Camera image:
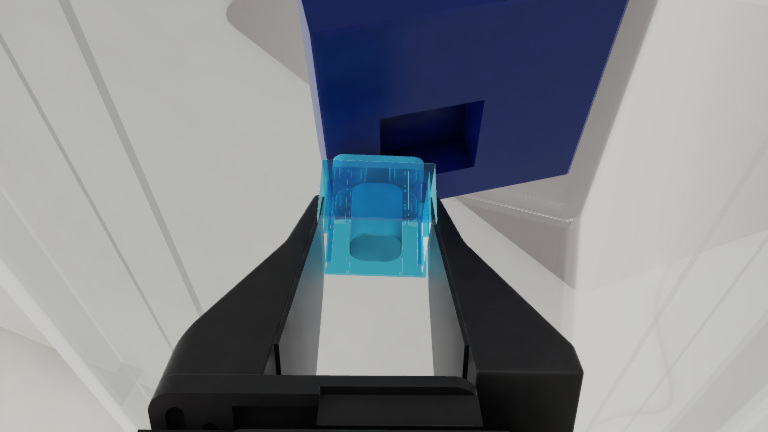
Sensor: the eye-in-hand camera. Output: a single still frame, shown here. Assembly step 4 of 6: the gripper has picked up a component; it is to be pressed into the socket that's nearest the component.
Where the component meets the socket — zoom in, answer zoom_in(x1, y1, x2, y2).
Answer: zoom_in(160, 0, 560, 400)
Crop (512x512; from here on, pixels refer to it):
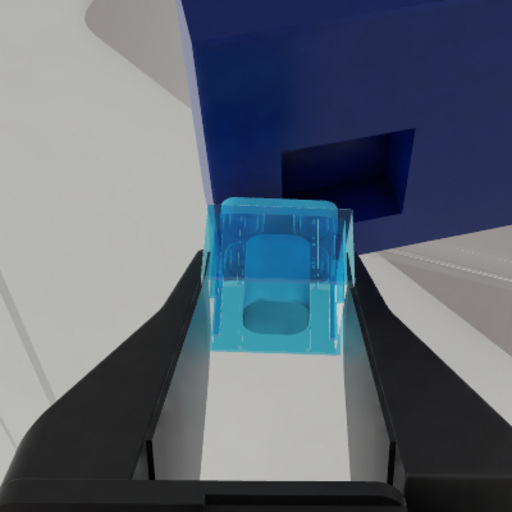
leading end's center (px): [278, 232]
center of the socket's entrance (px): [345, 185]
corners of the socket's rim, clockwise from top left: [280, 152], [415, 127], [402, 213], [283, 236]
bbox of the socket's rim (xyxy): [280, 127, 415, 236]
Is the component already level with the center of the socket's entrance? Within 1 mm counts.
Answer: no
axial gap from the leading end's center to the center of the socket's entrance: 15.2 mm
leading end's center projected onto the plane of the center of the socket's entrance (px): [264, 185]
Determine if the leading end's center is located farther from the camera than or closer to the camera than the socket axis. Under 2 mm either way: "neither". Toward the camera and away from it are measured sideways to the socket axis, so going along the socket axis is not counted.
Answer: closer
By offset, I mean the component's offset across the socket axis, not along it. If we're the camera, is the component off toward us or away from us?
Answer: toward us
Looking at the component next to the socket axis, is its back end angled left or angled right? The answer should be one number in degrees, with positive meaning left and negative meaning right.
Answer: 13
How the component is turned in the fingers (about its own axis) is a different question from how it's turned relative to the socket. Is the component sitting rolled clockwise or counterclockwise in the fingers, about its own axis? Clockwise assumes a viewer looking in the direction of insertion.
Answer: clockwise
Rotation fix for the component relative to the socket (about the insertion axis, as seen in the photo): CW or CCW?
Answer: CCW
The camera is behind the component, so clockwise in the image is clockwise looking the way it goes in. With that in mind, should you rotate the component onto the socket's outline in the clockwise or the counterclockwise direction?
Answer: Rotate it in the counterclockwise direction.
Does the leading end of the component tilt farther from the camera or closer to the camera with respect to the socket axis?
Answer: farther
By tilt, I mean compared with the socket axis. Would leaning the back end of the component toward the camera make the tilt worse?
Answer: Yes
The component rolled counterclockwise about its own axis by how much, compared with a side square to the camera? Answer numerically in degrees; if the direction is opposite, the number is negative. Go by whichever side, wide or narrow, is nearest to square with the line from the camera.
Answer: -1
